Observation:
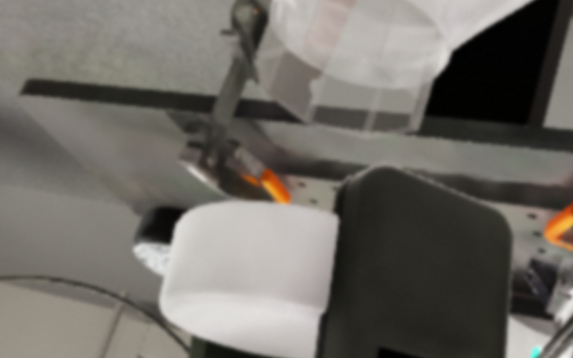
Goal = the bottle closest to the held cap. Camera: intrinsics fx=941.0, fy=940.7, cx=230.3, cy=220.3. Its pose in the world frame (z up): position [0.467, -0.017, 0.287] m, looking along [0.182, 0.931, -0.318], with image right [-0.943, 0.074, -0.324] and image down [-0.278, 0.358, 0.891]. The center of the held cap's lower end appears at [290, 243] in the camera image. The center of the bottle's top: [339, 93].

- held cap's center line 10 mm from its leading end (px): [277, 318]
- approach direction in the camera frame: [0.32, -0.89, 0.32]
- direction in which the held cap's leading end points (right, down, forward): [0.18, -0.92, 0.33]
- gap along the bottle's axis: 21.1 mm
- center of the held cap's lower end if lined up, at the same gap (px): [291, 236]
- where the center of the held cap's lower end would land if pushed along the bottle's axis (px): [337, 102]

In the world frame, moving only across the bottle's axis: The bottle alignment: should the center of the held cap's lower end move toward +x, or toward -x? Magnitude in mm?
-x, 0.2 mm

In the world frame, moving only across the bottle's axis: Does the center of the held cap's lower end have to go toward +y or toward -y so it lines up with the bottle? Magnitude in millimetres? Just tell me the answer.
-y, 2.7 mm

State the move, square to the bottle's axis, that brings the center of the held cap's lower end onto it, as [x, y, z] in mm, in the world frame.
[-0.2, -2.7, 0.0]

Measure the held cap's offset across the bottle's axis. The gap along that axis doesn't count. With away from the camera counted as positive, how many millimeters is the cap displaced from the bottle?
2.7 mm

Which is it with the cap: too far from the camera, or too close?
Too far from the camera, 2.7 mm.

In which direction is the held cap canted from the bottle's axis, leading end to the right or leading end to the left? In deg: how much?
left, 8°

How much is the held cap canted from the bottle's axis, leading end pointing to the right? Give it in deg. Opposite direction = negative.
-8

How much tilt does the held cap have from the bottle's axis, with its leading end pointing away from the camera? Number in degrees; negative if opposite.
+1
